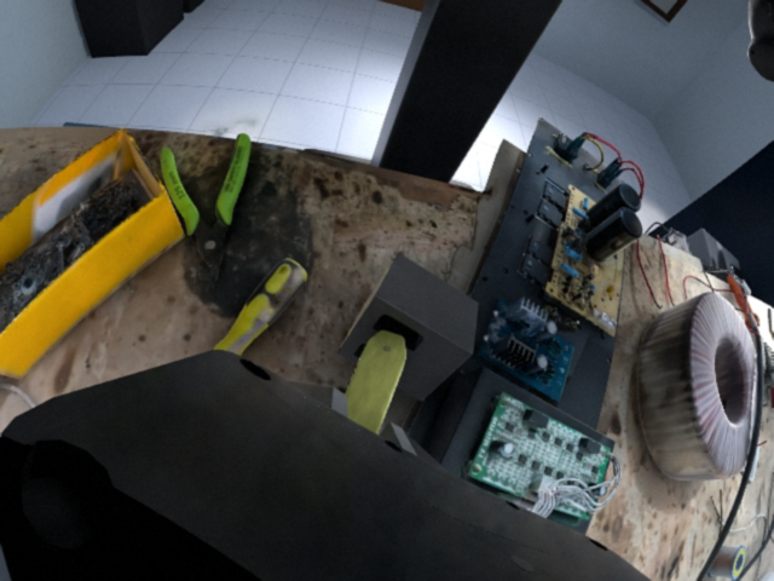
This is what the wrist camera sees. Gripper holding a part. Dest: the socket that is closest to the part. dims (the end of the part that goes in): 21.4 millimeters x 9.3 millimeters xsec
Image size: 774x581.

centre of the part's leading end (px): (391, 337)
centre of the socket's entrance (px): (398, 332)
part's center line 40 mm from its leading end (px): (367, 395)
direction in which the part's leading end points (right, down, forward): [0.29, -0.57, 0.77]
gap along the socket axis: 2.9 mm
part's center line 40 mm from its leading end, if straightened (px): (369, 393)
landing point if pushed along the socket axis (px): (393, 333)
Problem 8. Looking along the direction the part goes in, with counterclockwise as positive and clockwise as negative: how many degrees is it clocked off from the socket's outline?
19°
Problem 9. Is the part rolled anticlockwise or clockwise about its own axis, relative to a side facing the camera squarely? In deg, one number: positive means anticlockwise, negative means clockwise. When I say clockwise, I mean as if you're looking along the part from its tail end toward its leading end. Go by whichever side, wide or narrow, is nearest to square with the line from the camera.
+8
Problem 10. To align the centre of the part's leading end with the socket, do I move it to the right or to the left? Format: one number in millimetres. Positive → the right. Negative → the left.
+2.5
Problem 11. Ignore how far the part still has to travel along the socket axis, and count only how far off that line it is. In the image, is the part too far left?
Yes
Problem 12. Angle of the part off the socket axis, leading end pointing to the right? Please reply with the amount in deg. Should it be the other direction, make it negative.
+1
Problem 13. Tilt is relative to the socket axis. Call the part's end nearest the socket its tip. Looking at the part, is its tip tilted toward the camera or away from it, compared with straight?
toward
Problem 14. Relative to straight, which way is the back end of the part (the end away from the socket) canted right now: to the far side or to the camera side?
Far side
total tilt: 3°
